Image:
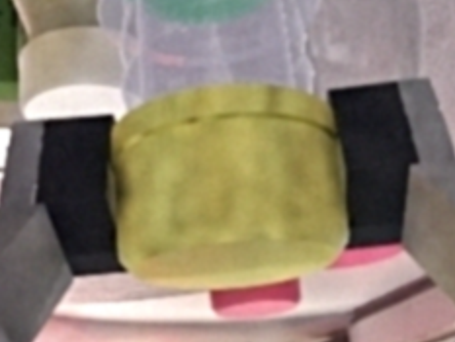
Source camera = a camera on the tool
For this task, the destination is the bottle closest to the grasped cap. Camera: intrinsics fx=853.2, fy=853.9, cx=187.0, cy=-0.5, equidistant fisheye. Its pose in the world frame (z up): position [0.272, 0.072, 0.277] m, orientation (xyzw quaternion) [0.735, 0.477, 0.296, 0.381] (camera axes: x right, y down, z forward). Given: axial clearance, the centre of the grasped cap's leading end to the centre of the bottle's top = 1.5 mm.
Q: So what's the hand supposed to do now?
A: It's lined up and straight, so slide it straight on.
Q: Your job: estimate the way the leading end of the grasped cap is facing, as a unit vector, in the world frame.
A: [-0.02, 0.01, -1.00]
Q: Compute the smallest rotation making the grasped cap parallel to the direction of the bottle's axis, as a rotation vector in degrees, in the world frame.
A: [-1, -1, 0]
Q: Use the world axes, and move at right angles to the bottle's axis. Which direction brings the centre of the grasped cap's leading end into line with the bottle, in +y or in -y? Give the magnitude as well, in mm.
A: 0.3 mm +y
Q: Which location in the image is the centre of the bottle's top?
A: (220, 117)
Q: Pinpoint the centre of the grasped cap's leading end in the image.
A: (223, 131)
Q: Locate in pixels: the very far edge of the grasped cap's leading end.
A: (226, 168)
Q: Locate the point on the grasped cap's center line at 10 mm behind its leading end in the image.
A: (229, 200)
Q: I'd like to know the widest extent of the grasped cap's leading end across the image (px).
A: 223
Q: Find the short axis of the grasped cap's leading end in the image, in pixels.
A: 84
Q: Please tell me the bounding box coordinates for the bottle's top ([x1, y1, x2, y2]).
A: [128, 75, 311, 153]
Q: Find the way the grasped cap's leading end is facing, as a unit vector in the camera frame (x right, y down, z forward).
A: [-0.07, -0.85, 0.52]
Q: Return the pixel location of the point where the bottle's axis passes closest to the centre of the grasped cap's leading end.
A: (221, 127)
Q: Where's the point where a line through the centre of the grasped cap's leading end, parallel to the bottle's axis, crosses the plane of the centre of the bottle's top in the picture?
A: (222, 122)
